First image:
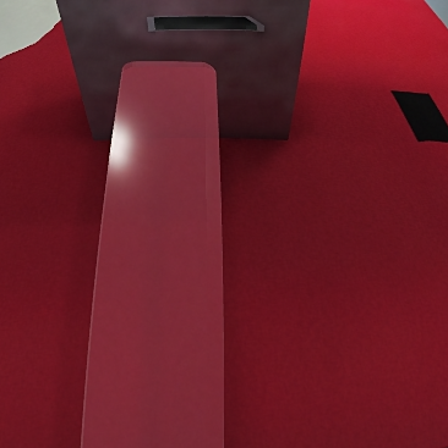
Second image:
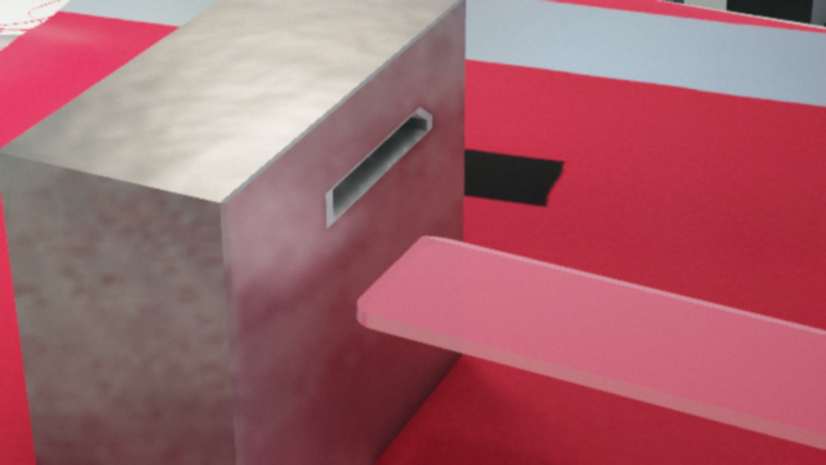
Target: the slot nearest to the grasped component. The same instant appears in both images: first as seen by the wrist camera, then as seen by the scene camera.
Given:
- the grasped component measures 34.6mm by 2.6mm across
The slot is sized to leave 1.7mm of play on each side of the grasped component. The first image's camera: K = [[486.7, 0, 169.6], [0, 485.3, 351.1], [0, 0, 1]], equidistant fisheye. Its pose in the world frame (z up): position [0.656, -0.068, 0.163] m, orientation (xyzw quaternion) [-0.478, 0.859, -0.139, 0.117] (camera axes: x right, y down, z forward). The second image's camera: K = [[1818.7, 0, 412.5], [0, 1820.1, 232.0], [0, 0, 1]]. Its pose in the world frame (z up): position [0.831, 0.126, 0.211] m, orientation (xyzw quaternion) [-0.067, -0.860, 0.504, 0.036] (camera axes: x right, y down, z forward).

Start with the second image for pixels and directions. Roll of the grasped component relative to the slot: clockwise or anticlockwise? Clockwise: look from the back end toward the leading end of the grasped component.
Clockwise

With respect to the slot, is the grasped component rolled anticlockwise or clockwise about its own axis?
Clockwise

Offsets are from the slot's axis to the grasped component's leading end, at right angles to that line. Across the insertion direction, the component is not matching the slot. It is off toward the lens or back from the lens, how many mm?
Toward the lens, 4.7 mm.

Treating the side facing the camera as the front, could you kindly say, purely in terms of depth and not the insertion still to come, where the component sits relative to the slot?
In front of it

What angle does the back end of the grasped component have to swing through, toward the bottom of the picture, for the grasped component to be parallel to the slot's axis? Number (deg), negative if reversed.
-1

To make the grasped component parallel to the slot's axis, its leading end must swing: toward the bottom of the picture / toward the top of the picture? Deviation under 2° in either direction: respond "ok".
ok

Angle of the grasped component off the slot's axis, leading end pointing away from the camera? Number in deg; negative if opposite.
-2

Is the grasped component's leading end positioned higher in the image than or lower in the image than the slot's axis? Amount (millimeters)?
19.1 mm lower

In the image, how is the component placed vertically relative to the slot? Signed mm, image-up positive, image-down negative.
-19.1 mm
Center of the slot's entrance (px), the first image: [206, 22]
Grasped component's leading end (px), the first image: [169, 63]
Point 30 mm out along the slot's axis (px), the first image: [206, 67]
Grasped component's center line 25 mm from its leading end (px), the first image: [167, 106]
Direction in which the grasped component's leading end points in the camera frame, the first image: [0.03, -0.95, 0.32]
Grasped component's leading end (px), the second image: [391, 272]
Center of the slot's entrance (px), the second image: [382, 158]
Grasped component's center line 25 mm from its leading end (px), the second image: [526, 306]
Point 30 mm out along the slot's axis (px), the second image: [540, 191]
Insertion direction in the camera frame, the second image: [-0.91, -0.20, 0.37]
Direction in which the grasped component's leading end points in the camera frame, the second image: [-0.91, -0.22, 0.35]
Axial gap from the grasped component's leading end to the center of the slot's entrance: 8.3 mm
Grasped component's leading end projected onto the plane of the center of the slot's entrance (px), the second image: [348, 262]
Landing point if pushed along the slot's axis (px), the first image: [170, 52]

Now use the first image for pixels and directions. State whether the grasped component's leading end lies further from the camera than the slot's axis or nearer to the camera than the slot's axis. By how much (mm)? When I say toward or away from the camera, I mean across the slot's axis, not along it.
14.9 mm further

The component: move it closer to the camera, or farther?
Closer
